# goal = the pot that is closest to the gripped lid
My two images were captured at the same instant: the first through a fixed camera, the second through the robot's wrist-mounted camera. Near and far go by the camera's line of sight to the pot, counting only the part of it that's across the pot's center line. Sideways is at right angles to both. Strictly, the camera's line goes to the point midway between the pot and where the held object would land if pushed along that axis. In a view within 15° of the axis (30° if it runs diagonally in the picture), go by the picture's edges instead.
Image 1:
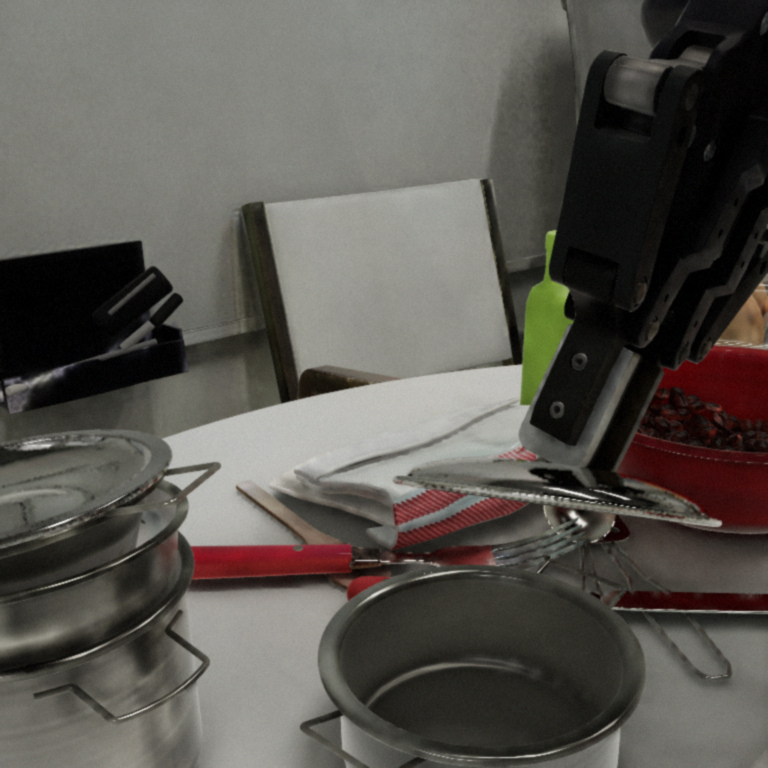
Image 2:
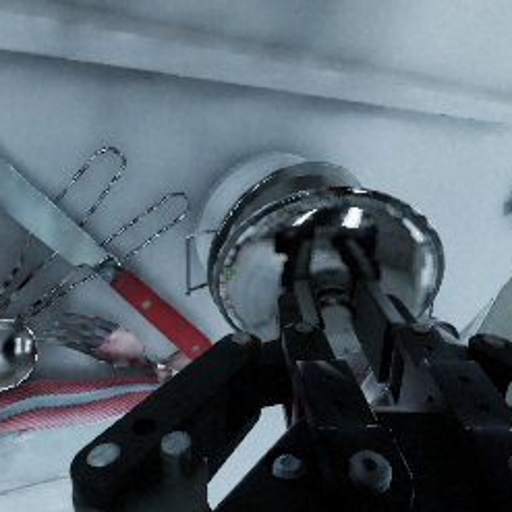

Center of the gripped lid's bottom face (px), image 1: [550, 505]
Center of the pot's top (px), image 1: [479, 644]
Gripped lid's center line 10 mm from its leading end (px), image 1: [554, 472]
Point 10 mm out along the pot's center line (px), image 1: [479, 617]
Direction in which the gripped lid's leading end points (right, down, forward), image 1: [-0.14, 0.98, -0.11]
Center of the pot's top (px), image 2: [296, 254]
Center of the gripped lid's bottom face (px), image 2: [326, 284]
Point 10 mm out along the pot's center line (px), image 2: [306, 263]
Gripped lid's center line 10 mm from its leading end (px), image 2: [329, 301]
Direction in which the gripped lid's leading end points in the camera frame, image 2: [-0.01, -0.65, 0.76]
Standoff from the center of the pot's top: 45.8 mm
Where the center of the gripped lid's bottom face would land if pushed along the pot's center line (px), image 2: [274, 234]
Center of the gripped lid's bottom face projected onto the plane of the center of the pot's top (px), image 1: [545, 638]
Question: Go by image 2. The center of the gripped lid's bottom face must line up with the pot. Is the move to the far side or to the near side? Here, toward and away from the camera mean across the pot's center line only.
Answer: Far side
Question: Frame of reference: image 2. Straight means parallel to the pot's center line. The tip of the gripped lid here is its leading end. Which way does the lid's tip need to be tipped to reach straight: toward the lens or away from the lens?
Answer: Toward the lens, by 13°.
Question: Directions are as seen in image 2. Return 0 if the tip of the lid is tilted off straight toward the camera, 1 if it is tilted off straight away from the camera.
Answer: 1
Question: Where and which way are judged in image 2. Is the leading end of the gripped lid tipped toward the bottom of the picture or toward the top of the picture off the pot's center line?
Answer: Up
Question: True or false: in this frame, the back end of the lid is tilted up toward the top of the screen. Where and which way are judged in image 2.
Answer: False
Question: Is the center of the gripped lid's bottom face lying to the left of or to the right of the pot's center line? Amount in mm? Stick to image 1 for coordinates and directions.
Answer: 20.3 mm right
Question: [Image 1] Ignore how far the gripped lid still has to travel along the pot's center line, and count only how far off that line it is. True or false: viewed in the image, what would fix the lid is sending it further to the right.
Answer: False
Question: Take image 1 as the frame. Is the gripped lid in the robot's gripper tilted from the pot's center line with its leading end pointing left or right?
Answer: Left
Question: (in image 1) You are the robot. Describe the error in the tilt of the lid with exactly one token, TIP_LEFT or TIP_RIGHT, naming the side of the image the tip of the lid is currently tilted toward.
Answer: TIP_LEFT
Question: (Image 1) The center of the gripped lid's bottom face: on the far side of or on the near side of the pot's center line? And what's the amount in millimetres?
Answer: 5.8 mm to the far side
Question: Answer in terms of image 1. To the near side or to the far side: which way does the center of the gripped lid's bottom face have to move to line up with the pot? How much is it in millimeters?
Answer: 5.8 mm to the near side
